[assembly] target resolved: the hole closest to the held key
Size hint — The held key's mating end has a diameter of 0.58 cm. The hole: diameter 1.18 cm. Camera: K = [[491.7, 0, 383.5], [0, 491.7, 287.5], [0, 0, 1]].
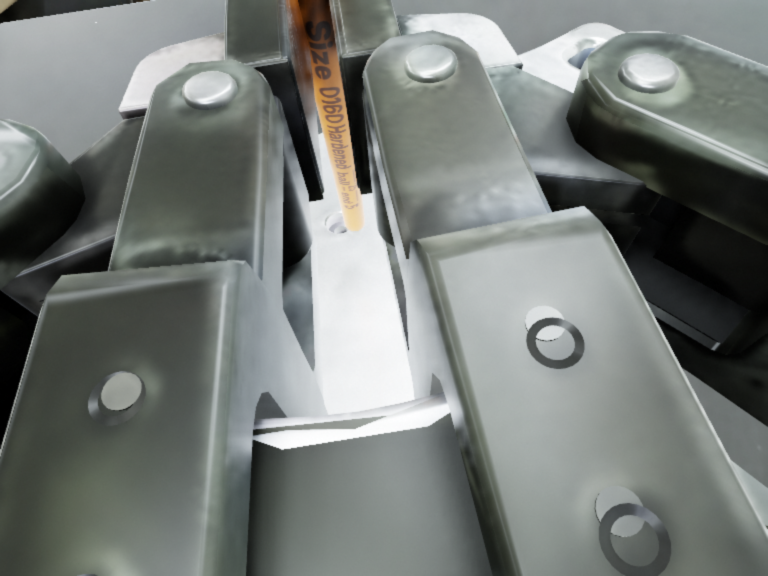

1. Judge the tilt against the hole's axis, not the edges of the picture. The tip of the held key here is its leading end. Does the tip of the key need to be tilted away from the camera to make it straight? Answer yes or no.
no
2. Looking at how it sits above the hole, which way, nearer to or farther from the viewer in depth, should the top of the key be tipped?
Away from the viewer
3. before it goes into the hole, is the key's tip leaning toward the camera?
no
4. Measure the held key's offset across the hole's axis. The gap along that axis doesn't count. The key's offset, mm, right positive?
6.3 mm
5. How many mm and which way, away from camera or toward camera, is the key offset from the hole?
18.9 mm toward the camera.
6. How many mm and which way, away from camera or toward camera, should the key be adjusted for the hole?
18.9 mm away from the camera.
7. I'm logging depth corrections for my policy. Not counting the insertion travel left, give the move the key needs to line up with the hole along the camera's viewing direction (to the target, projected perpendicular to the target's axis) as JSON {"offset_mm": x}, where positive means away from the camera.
{"offset_mm": 18.9}
